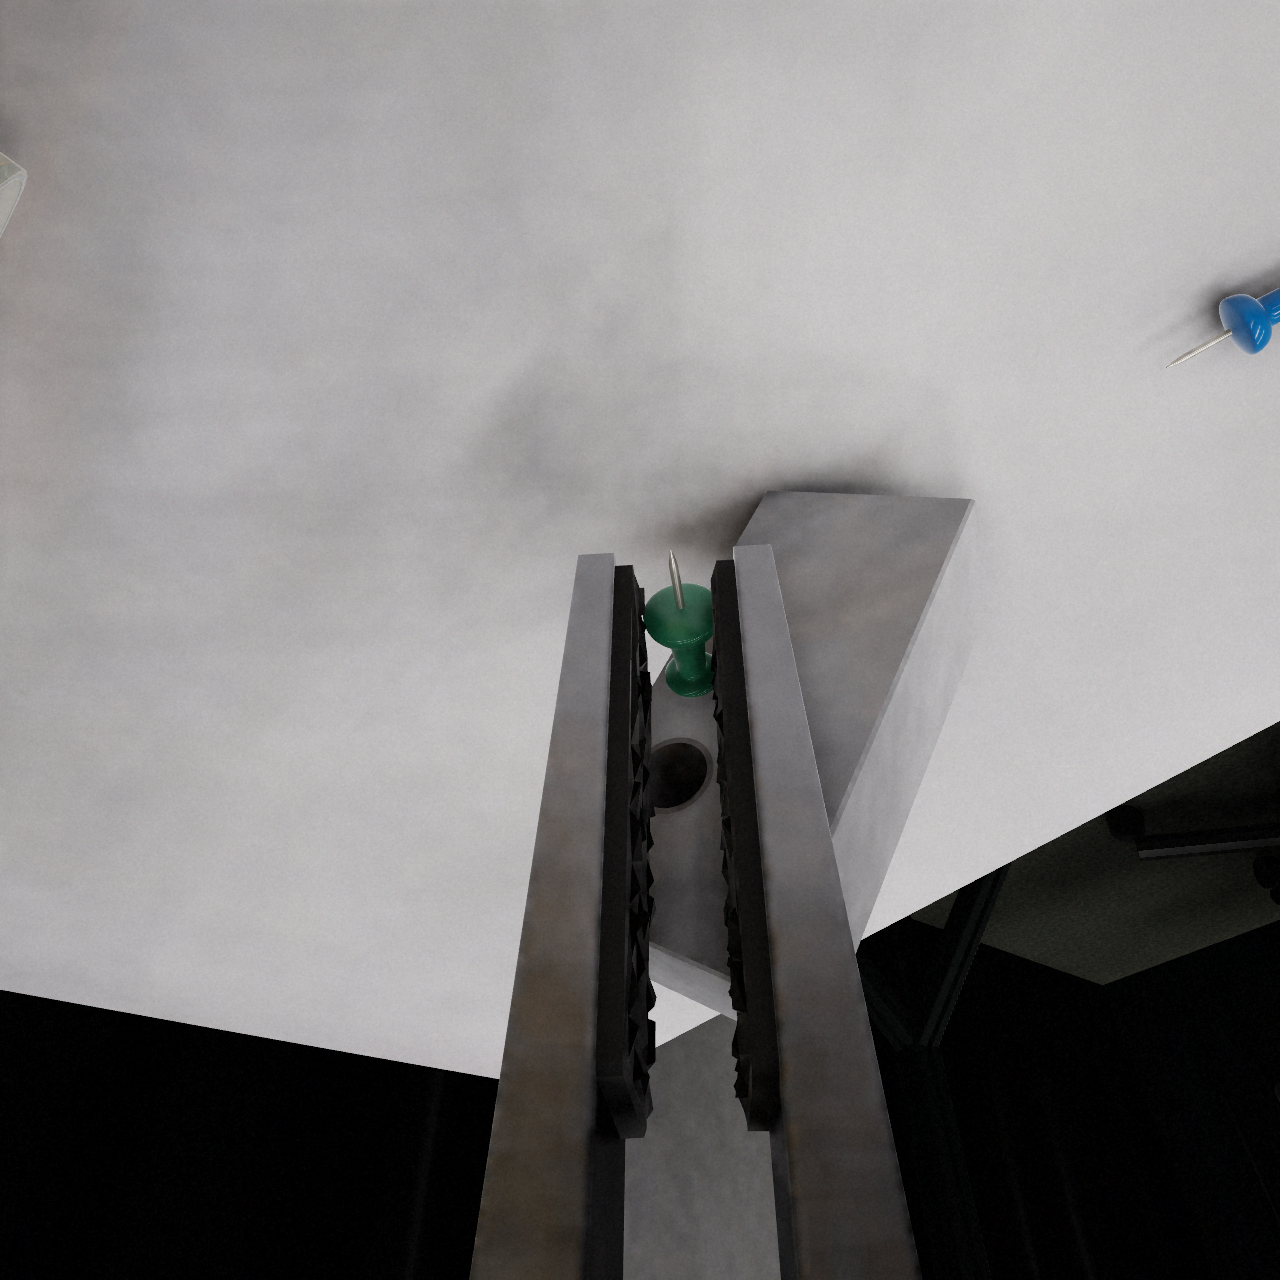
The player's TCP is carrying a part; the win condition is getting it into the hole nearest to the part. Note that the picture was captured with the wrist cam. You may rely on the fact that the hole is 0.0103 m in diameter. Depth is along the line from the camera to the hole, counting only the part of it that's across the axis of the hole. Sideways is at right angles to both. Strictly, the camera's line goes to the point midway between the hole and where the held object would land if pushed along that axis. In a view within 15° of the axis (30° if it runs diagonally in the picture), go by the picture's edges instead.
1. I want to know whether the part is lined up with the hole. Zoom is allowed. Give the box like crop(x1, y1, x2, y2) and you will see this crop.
crop(520, 510, 900, 890)
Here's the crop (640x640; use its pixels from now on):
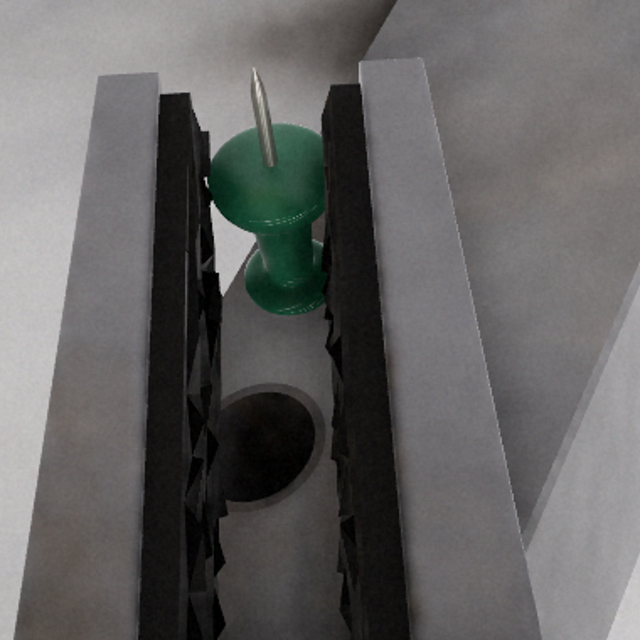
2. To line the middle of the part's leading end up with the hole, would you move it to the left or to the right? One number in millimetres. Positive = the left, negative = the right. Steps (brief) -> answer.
Leading end at (291, 278), hole at (255, 445)
Gap along the axis ≈ 14.8 mm
Pushed straight in, it lands at (355, 388)
Its miss has a component of 115.2 px to the right
Scale that way ≈ 12.31 px/mm
Offset = 115.2 / 12.31 = 9.4 mm
So: 9.4
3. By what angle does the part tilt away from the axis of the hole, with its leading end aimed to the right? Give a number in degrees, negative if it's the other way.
-11
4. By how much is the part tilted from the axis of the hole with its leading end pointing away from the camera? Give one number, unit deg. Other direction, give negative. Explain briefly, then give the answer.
Leading end at (291, 278)
20 mm back along its center line: (256, 90)
If it were straight, that would be at (184, 91)
The difference has a component of 29.7 px nearer to the camera
At about 9.69 px/mm, that's 29.7 / 9.69 = 3.1 mm
Its back end leans asin(3.1 / 20) = 9° that way, so its leading end points further from the camera
So: 9
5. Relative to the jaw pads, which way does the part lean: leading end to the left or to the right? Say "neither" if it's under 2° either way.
Right
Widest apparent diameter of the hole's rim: 127 px
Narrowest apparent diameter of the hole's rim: 99 px
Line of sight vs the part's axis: 37°
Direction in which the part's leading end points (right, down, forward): [0.16, 0.63, 0.76]
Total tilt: 14°
